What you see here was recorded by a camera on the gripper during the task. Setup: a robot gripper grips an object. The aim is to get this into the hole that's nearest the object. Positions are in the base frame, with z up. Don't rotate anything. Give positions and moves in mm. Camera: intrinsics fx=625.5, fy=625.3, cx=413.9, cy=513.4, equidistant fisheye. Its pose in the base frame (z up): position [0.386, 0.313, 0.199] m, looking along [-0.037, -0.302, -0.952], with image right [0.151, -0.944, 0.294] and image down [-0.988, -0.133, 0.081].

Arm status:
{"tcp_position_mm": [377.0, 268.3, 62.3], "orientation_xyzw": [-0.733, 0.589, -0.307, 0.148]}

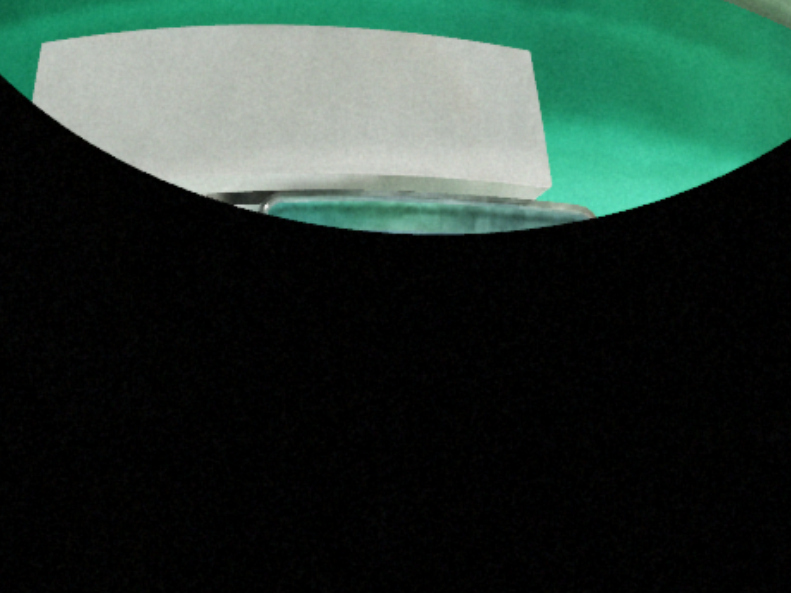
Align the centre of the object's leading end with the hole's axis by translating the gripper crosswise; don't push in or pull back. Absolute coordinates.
[369.9, 297.1, 48.6]
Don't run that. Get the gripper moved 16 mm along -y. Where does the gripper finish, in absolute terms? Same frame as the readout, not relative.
[377.0, 252.3, 62.3]
